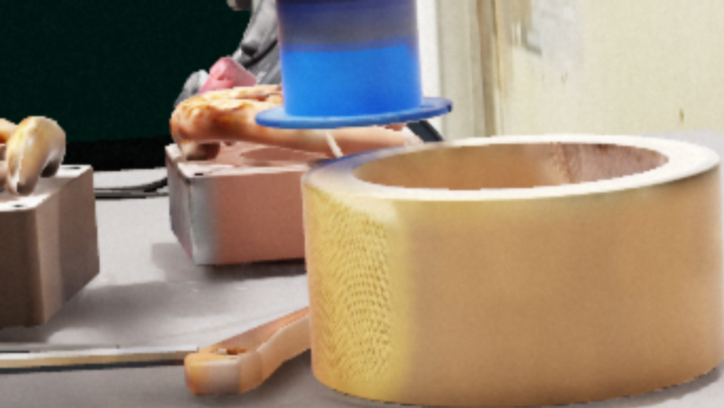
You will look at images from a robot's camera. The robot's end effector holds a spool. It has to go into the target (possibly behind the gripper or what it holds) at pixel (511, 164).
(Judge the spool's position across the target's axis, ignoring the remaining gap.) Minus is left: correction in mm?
38.6 mm

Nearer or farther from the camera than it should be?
farther
